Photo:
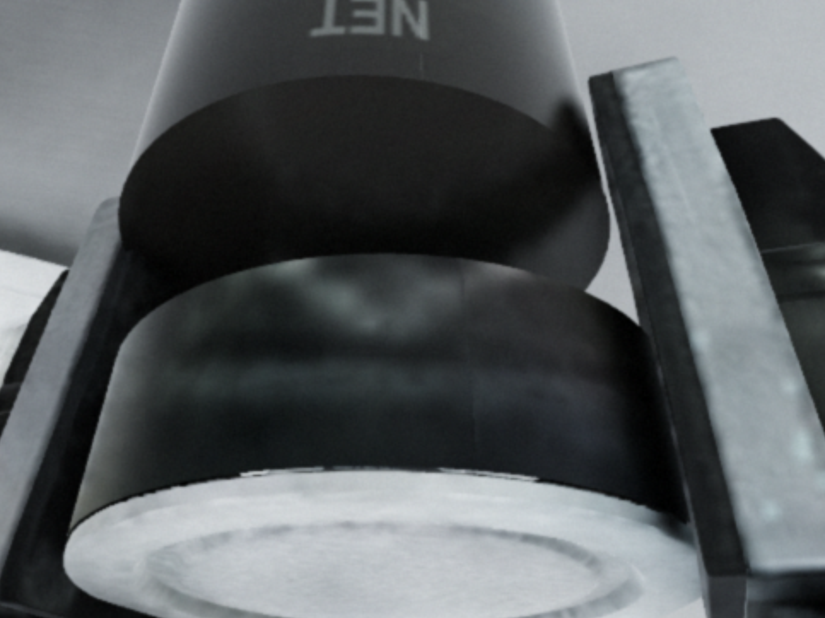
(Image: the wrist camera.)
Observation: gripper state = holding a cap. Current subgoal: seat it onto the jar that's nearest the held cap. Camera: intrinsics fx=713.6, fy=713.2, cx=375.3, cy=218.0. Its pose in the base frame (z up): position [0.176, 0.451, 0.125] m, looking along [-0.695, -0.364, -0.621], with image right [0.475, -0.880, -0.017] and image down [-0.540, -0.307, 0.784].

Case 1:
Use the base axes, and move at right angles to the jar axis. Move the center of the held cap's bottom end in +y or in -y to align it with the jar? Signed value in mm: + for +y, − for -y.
3.0
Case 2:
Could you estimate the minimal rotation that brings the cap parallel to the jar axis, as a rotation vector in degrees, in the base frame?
[0, -1, 0]
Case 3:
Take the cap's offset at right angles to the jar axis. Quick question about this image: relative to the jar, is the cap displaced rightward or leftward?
It's displaced rightward.
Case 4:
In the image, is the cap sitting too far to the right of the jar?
Yes
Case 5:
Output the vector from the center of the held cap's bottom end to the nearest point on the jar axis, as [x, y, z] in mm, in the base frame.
[1.2, 3.0, 0.0]
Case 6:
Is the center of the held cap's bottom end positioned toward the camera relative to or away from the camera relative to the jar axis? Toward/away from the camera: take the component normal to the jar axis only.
away
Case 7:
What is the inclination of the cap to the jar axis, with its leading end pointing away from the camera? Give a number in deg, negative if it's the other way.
1
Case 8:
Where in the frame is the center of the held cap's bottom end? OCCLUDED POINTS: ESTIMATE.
[387, 409]
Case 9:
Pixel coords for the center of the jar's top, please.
[364, 259]
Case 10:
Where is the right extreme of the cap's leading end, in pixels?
[652, 415]
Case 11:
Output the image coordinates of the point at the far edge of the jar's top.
[364, 369]
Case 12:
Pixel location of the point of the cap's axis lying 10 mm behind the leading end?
[386, 549]
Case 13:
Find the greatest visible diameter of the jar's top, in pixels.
494 px
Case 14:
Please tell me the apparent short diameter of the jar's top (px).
292 px
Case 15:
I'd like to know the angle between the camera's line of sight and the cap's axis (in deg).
66°
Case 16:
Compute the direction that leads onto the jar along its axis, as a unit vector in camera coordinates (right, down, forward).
[0.02, -0.78, 0.62]
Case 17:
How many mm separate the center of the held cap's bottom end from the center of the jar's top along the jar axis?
12.2 mm
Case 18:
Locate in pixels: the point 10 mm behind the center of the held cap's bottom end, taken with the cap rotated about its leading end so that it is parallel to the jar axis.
[387, 549]
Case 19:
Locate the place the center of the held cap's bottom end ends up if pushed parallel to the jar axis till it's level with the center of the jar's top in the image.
[388, 276]
